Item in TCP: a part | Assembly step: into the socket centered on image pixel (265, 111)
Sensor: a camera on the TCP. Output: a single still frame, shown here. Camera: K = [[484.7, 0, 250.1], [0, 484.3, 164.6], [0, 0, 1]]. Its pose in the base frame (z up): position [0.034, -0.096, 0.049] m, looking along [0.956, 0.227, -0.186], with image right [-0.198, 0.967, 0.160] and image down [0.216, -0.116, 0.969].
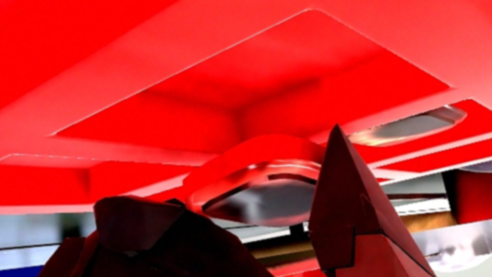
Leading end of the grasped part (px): [274, 168]
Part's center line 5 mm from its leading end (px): [277, 188]
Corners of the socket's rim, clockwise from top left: [52, 136], [323, 2], [451, 89], [240, 157]
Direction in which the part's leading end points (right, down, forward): [-0.14, -0.91, 0.39]
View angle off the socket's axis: 73°
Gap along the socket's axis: 0.61 cm
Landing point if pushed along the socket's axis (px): [269, 143]
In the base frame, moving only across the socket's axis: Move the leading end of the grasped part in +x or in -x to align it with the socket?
-x
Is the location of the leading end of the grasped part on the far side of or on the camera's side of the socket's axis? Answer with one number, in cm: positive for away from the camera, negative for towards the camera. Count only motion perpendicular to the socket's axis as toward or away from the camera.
2.63
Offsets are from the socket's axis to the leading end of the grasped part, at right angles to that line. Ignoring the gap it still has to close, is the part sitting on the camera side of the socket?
No
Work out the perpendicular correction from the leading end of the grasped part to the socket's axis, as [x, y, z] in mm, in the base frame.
[-25.3, -7.1, 0.0]
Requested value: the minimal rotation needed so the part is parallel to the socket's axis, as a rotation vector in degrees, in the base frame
[-3, 12, 0]
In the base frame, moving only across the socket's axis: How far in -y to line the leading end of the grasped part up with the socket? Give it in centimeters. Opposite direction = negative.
0.71
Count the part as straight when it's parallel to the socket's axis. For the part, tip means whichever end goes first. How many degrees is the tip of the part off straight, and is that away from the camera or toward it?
12°, away from the camera
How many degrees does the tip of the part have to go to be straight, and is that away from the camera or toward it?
12°, toward the camera
